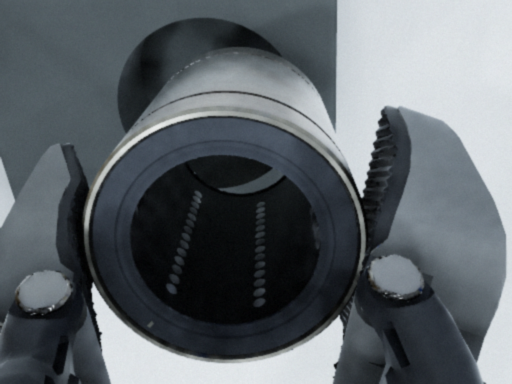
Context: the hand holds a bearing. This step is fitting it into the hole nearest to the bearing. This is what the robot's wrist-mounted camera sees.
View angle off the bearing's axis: 16.7°
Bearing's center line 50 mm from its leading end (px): (230, 204)

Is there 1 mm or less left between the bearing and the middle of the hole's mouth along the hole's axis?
No
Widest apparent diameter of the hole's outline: 185 px
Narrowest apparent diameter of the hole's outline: 167 px
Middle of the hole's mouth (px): (208, 110)
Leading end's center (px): (240, 136)
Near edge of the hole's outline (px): (228, 21)
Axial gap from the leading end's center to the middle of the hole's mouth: 13 mm
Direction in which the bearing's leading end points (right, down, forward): [0.01, -0.37, 0.93]
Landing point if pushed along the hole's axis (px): (243, 117)

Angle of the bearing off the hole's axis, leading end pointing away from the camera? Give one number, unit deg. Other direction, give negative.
+10.0

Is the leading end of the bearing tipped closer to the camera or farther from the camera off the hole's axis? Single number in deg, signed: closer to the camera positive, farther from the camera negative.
-10.0
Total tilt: 10.0°
